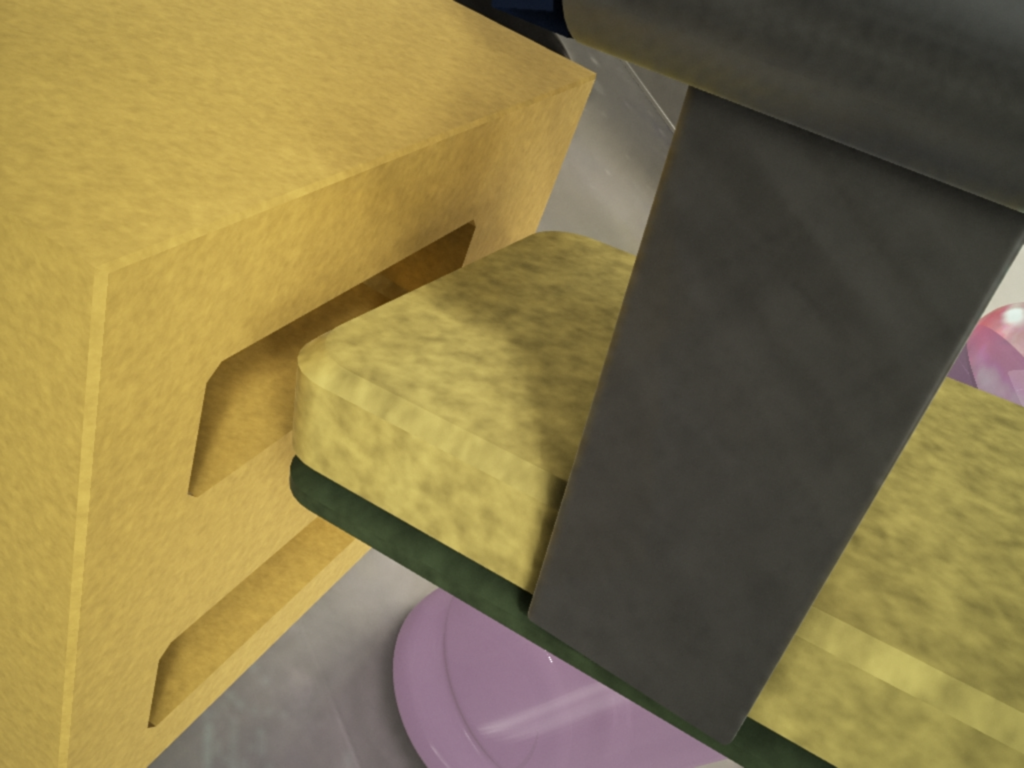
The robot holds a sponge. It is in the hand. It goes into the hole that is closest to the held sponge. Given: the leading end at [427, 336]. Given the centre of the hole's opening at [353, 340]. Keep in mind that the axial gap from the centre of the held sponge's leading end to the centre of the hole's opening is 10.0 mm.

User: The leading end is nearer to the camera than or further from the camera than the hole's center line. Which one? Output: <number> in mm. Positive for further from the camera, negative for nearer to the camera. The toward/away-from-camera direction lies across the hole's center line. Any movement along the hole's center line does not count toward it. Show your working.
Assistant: Leading end at [427, 336], hole at [353, 340]
Gap along the axis ≈ 10.0 mm
Pushed straight in, it lands at [369, 301]
Its miss has a component of 7.1 px nearer to the camera
Scale that way ≈ 2.64 px/mm
Offset = 7.1 / 2.64 = 2.7 mm
Answer: -2.7

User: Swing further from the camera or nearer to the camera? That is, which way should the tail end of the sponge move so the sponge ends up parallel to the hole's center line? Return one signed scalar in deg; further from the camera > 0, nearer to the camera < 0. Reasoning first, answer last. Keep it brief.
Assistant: If it were straight, the sponge would be seen about 72° from end-on
It's seen about 62° from end-on
Its tail end leans 72 - 62 = 10° nearer to the camera, so its leading end points further from the camera
Answer: +10

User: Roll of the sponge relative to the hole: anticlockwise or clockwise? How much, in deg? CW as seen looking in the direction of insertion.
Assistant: 1° clockwise
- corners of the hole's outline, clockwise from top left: [208, 368], [479, 215], [442, 323], [185, 505]
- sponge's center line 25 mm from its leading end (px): [583, 409]
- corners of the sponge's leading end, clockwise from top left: [288, 340], [540, 223], [517, 334], [279, 483]
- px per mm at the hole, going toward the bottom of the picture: 6.9
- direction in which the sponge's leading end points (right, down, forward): [-0.84, -0.40, 0.37]
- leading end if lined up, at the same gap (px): [410, 375]
